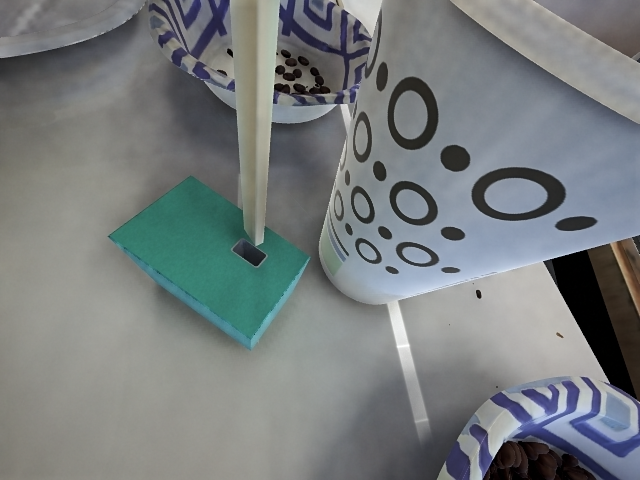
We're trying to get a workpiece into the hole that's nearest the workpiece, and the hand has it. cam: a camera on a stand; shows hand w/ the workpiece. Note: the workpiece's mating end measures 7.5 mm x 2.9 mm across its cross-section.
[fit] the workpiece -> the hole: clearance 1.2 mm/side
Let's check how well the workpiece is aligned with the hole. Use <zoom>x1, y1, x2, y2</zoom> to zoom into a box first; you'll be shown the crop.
<zoom>200, 180, 320, 300</zoom>
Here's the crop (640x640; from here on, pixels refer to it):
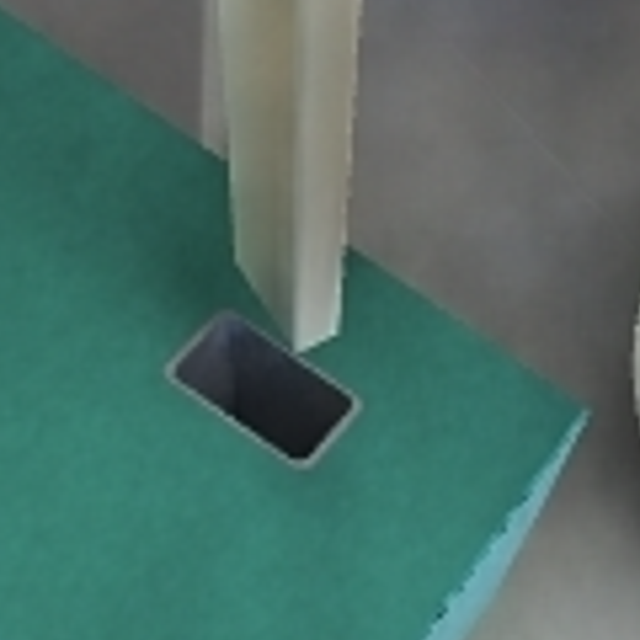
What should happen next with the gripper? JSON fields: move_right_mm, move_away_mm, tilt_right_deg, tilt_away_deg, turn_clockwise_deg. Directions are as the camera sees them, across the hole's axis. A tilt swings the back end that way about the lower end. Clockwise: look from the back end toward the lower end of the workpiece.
{"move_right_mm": -1.2, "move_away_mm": -2.8, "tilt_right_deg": 0, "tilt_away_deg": -2, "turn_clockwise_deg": -22}
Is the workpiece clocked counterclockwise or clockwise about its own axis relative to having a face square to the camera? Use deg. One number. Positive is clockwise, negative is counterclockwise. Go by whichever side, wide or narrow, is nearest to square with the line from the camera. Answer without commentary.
-30
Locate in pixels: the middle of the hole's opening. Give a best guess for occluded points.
[264, 387]
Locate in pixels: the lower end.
[286, 294]
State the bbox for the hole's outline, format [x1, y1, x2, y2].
[168, 312, 356, 466]
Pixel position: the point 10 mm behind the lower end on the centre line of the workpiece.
[287, 197]
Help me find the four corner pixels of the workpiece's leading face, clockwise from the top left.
[232, 256], [277, 236], [341, 332], [296, 353]
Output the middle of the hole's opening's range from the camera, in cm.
8.5 cm
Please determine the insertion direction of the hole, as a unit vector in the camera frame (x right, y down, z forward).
[-0.24, 0.45, 0.86]
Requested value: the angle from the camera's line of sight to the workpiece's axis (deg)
30
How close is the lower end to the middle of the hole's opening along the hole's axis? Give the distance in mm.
6.9 mm
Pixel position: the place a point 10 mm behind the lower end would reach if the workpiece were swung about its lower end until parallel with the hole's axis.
[288, 202]
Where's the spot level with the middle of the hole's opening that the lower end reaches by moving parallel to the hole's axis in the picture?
[285, 346]
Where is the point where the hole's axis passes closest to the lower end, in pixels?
[263, 338]
